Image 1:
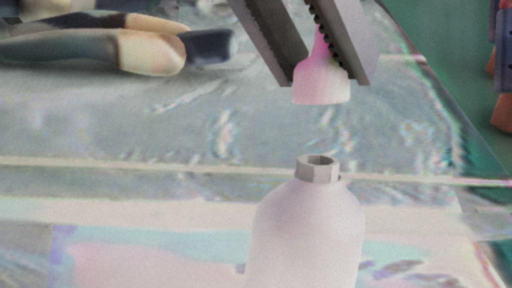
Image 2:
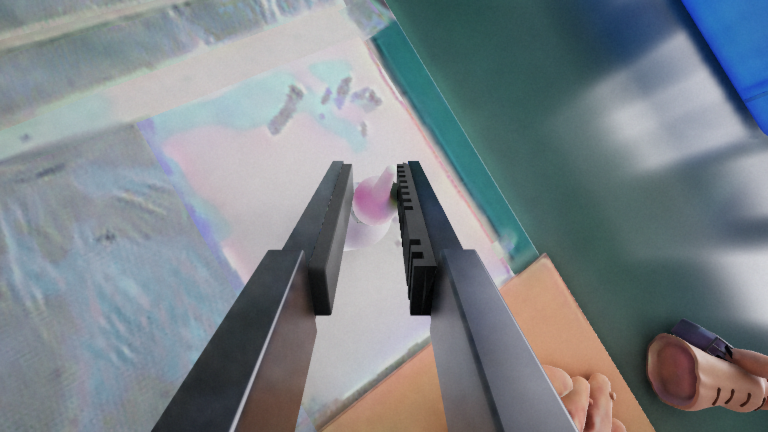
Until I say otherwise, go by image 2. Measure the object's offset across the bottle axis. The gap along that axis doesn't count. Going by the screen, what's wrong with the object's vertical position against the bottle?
It's low
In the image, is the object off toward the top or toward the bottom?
Bottom
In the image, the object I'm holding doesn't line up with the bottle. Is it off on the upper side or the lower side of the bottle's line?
lower
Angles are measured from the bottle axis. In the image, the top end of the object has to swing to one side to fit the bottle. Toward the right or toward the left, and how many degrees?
Toward the right, 4°
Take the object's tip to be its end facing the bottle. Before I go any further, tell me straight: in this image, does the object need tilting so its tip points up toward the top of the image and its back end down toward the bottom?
Yes
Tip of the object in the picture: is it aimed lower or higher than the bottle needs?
lower
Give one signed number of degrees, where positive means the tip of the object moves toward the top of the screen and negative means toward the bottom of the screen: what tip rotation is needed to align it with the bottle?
3
